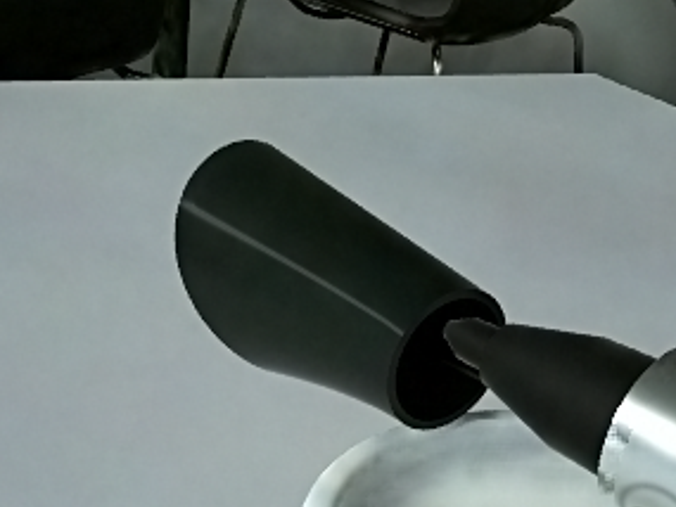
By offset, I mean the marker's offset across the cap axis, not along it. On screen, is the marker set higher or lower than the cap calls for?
higher
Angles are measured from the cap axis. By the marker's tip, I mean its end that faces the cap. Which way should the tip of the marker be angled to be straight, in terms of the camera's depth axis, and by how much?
Away from the camera, 4°
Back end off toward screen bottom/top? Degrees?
Toward screen top, 5°
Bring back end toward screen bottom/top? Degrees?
Toward screen bottom, 5°
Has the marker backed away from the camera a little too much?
No
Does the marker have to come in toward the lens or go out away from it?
out
